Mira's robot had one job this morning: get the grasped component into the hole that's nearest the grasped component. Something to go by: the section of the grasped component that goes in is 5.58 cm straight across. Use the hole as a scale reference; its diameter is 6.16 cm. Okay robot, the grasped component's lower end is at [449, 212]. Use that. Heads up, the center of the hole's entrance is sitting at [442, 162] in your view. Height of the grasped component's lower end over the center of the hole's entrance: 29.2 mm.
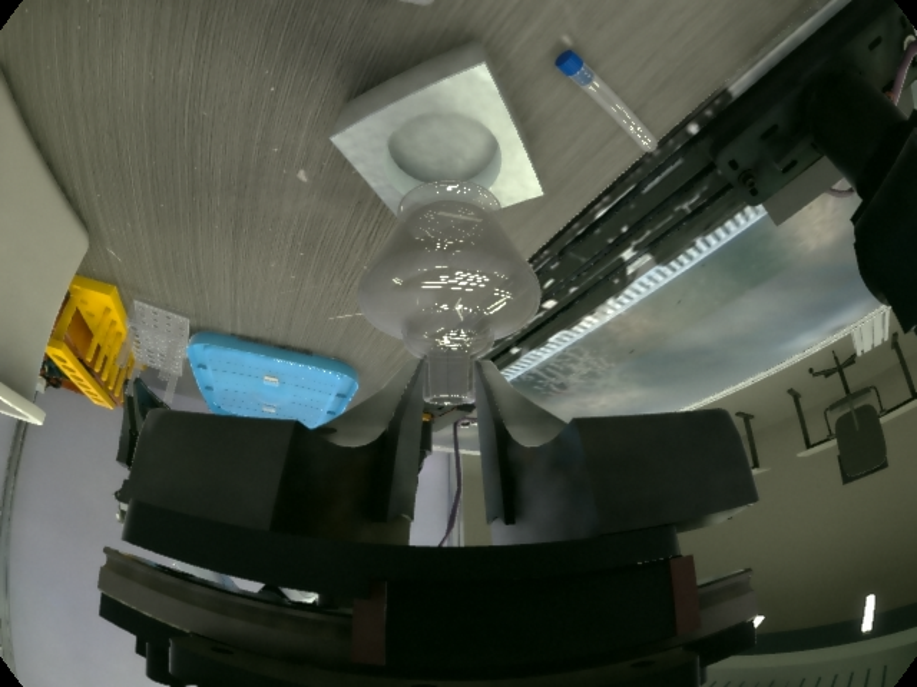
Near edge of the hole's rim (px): [442, 110]
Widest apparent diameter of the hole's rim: 119 px
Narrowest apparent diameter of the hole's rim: 95 px
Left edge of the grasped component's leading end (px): [398, 212]
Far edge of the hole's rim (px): [441, 206]
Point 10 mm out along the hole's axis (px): [441, 173]
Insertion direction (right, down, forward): [-0.02, -0.87, 0.48]
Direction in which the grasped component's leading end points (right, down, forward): [0.00, -0.95, 0.32]
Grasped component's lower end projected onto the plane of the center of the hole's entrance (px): [449, 177]
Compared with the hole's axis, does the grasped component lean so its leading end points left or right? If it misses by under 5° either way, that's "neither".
neither
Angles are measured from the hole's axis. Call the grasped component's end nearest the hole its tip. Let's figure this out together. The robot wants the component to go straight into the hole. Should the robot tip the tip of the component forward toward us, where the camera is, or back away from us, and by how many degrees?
Back away from us, 10 degrees.
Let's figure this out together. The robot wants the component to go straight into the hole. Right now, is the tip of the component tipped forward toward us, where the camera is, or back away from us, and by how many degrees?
Forward toward us, 10 degrees.
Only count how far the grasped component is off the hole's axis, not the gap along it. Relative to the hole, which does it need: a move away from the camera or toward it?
toward
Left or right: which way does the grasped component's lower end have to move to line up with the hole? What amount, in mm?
Left, 4.1 mm
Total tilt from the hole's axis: 10°
